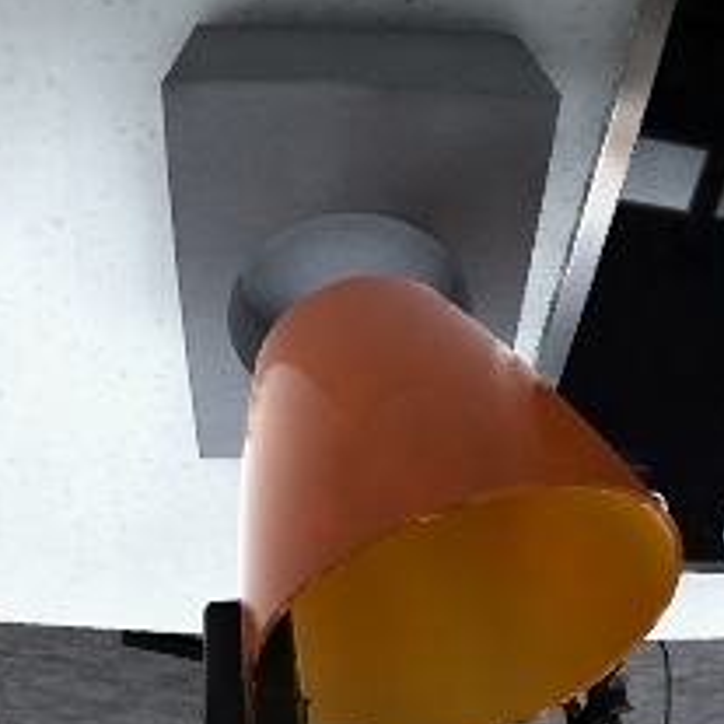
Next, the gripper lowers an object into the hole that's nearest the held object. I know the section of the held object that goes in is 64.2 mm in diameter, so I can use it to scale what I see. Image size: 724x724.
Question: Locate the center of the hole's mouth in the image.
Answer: [350, 322]
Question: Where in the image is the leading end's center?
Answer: [360, 365]
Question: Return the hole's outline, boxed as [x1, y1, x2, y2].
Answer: [227, 213, 472, 414]
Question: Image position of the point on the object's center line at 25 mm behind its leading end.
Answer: [390, 436]
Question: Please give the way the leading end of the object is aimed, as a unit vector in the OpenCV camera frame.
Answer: [-0.29, -0.70, 0.65]
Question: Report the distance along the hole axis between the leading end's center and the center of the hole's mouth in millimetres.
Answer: 29.4 mm
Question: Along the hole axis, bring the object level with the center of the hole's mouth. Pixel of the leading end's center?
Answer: [357, 295]
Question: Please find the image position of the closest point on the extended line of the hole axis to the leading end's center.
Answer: [353, 393]
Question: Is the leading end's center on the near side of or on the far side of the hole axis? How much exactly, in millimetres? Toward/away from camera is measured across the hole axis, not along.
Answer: 8.4 mm to the near side
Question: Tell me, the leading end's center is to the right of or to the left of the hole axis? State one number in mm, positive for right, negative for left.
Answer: 2.1
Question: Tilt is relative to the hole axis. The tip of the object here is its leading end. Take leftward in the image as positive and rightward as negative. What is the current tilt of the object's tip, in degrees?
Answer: 13°
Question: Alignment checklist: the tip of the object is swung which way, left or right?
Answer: left
